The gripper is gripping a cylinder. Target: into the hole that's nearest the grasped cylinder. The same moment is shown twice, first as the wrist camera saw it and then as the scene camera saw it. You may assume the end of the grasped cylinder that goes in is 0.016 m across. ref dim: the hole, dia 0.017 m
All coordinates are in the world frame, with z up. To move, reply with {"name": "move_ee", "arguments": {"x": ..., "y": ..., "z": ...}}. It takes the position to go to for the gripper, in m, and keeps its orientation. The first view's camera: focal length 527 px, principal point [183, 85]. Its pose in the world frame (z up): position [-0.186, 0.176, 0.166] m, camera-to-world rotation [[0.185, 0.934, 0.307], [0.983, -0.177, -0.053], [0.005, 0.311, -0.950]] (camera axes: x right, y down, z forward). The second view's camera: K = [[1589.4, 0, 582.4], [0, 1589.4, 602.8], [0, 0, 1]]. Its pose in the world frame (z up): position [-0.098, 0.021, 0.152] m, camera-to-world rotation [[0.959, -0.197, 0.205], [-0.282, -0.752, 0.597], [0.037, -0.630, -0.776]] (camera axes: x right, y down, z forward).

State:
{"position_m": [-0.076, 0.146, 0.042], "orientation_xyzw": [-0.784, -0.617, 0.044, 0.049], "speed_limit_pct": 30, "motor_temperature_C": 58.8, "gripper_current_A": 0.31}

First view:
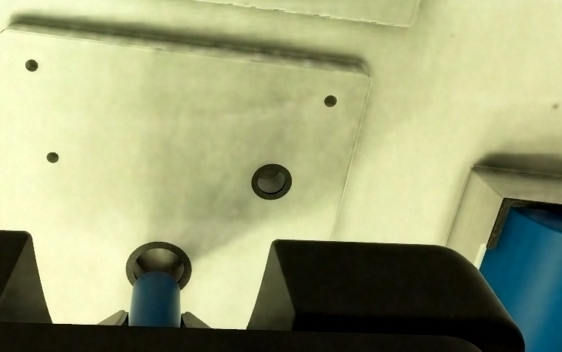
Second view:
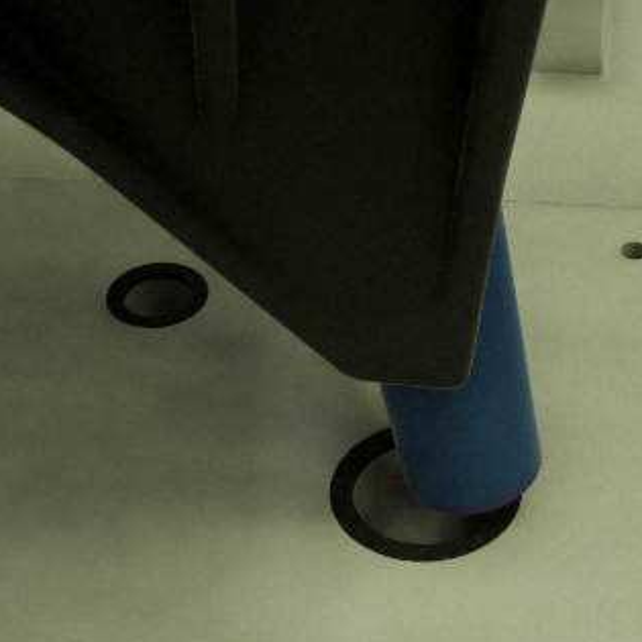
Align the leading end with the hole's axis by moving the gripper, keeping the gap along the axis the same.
{"name": "move_ee", "arguments": {"x": -0.081, "y": 0.148, "z": 0.042}}
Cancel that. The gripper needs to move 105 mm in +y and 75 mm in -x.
{"name": "move_ee", "arguments": {"x": -0.151, "y": 0.251, "z": 0.042}}
